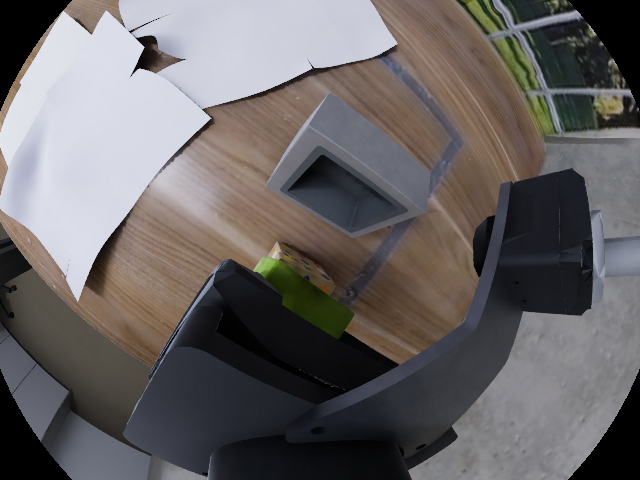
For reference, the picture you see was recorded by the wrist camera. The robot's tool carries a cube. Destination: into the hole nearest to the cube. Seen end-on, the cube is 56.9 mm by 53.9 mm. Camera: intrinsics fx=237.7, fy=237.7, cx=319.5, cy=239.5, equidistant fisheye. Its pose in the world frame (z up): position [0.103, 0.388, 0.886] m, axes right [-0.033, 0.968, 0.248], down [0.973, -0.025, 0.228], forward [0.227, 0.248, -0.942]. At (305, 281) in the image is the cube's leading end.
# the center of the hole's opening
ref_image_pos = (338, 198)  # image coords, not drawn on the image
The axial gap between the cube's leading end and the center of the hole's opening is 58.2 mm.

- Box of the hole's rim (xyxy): [286, 153, 399, 229]
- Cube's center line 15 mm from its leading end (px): (292, 301)
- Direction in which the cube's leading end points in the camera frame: [0.55, -0.80, 0.24]
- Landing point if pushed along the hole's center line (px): (333, 208)
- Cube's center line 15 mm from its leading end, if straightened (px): (297, 303)
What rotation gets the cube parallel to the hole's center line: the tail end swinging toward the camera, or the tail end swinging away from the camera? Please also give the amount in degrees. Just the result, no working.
Toward, 7 degrees
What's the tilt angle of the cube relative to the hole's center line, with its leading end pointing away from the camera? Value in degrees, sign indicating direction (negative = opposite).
-7
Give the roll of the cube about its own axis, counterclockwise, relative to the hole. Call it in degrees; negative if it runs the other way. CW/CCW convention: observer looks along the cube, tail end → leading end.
0
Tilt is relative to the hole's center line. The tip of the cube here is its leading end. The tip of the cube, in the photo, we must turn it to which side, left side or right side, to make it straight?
left
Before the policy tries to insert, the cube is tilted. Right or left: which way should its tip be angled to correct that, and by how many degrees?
Left, 13 degrees
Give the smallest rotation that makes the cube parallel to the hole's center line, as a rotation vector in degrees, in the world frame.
[-9, -8, 8]
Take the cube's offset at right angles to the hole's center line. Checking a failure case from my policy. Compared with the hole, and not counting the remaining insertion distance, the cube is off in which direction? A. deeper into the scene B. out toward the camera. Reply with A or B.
A
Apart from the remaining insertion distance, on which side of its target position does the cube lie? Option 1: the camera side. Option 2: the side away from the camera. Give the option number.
2
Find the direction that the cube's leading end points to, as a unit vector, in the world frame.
[-0.74, 0.61, -0.27]
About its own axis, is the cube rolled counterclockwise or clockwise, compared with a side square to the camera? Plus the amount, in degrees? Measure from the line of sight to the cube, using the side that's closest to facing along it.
Clockwise, 20 degrees
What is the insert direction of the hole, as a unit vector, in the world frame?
[-0.77, 0.44, -0.46]
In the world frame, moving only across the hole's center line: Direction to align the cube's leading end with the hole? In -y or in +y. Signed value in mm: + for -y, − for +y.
0.8
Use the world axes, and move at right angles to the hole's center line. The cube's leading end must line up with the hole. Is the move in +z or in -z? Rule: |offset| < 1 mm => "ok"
+z
